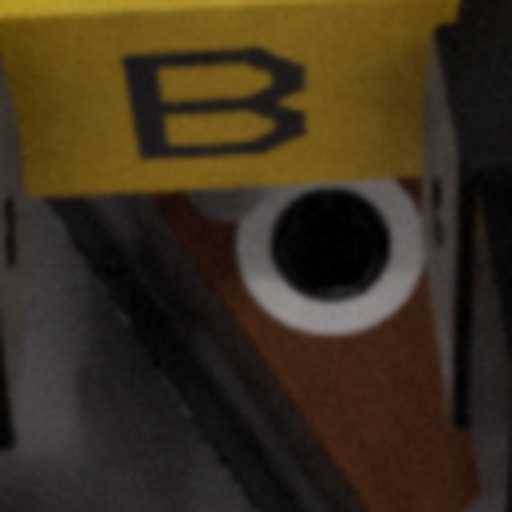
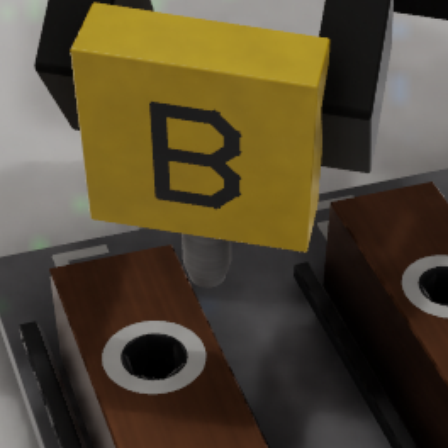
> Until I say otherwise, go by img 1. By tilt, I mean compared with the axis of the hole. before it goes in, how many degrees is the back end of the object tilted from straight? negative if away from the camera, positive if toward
-4°
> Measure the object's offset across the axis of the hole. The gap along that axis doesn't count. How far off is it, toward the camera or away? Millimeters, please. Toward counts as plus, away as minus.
+1.2 mm
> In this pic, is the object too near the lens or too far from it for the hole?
Too near
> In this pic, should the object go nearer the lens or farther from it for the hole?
Farther
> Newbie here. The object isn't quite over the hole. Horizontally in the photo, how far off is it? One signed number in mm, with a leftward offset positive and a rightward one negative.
+7.2 mm
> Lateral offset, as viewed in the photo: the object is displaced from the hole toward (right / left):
Left
